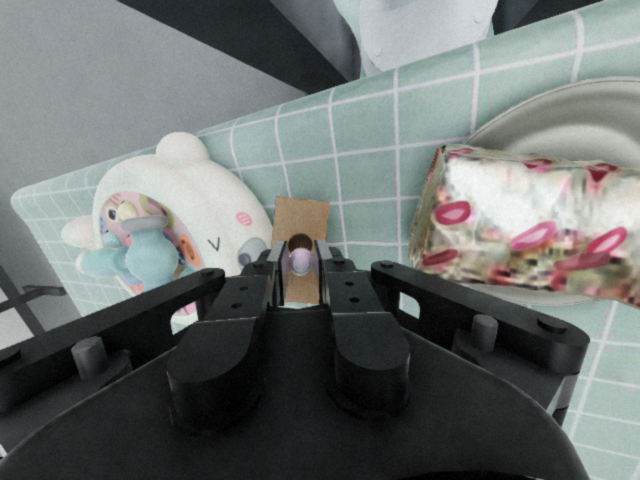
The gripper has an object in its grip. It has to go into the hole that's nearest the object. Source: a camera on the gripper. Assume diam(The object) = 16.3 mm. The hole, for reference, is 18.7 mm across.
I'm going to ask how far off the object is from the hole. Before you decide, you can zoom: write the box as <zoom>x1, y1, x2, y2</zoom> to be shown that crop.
<zoom>250, 220, 350, 320</zoom>
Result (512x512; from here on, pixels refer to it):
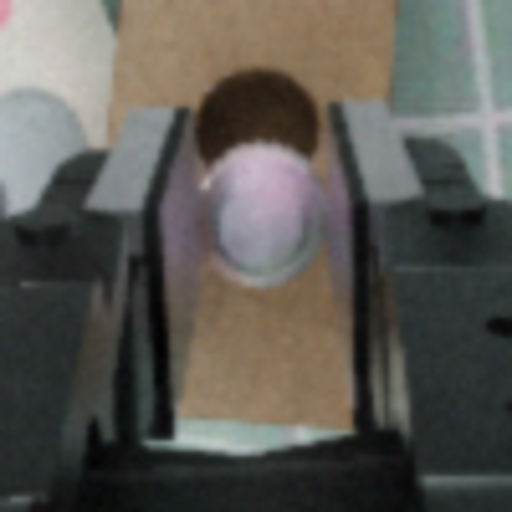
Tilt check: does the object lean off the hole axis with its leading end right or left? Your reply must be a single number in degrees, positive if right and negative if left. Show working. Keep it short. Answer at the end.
Leading end at [261, 204]
20 mm back along its center line: [261, 222]
If it were straight, that would be at [262, 224]
The difference has a component of 1.2 px left
At about 9.17 px/mm, that's 1.2 / 9.17 = 0.1 mm
Its tail end leans asin(0.1 / 20) = 0° that way
So: 0
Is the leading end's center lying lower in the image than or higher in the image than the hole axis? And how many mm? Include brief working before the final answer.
Leading end at [261, 204], hole at [257, 136]
Gap along the axis ≈ 15.8 mm
Pushed straight in, it lands at [261, 192]
Its miss has a component of 56.3 px toward the bottom of the picture
Scale that way ≈ 7.19 px/mm
Offset = 56.3 / 7.19 = 7.8 mm
So: 7.8 mm lower
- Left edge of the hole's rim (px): [189, 136]
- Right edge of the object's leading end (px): [326, 204]
